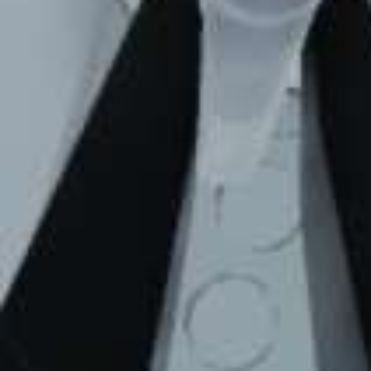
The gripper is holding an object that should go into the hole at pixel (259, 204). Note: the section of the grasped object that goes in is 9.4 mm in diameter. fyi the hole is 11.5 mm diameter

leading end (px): (225, 148)
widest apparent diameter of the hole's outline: 91 px
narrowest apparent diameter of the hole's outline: 85 px
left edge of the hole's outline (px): (215, 204)
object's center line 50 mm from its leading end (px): (243, 63)
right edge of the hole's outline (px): (303, 204)
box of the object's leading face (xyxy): [188, 111, 262, 185]
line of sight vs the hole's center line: 11°
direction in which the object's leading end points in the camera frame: [-0.14, 0.34, 0.93]

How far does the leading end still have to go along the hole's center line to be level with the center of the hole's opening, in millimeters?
Unclear from nearly end-on: roughly 0 to 20 mm. A look from the side would settle it.
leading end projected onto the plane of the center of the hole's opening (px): (240, 165)

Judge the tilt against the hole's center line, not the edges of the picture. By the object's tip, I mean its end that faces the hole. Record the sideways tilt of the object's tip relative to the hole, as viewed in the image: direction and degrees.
Left, 11°

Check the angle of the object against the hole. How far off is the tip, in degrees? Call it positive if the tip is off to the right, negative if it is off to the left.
-11°

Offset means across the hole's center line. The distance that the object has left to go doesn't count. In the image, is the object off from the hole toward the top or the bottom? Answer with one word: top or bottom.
top

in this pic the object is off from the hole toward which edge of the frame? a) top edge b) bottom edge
a

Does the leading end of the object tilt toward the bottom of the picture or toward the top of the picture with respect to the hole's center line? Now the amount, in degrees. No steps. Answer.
up, 1°
